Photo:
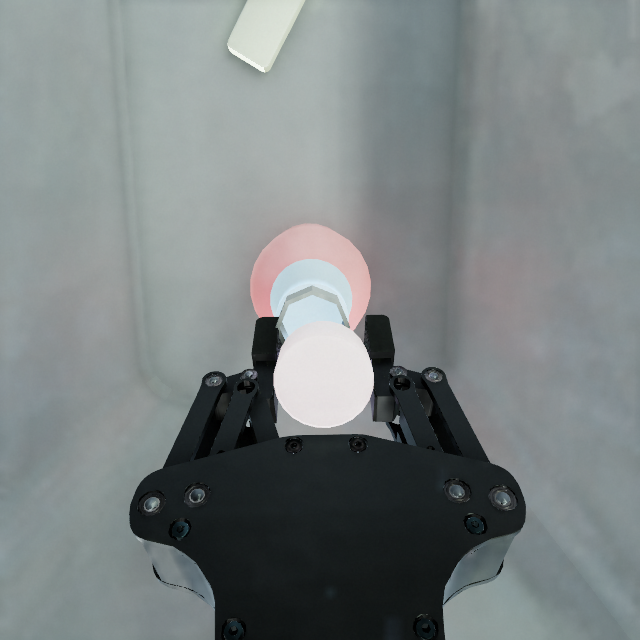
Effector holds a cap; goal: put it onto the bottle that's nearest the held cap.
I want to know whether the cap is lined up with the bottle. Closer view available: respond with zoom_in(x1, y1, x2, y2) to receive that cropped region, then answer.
zoom_in(190, 230, 460, 500)
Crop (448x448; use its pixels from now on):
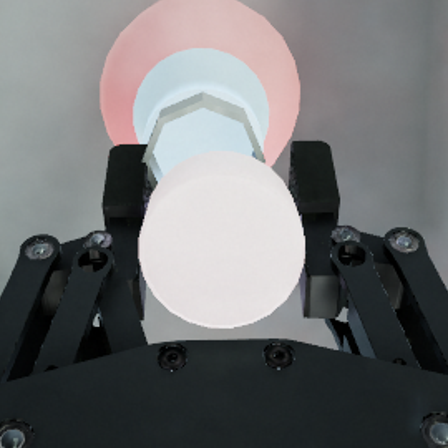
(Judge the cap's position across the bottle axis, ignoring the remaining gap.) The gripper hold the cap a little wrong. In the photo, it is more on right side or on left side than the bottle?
Right side
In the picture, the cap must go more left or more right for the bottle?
More left
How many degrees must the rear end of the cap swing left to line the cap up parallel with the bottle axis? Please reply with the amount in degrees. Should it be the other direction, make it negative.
-1.4
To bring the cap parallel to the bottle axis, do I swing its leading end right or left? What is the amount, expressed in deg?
1.4 degrees left
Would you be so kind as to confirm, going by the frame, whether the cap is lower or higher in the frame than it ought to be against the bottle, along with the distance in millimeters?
Lower, 12 mm
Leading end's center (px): (221, 225)
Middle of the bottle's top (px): (203, 162)
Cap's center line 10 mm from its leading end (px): (221, 240)
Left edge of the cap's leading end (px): (145, 225)
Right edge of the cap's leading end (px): (297, 225)
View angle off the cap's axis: 16.8 degrees
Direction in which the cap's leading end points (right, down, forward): [0.00, -0.20, 0.98]
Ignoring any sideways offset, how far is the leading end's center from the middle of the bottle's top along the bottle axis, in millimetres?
Can't tell exactly when looking along the axis: roughly 0 to 15 mm. A side view would help.
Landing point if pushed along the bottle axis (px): (220, 219)
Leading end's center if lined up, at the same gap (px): (203, 166)
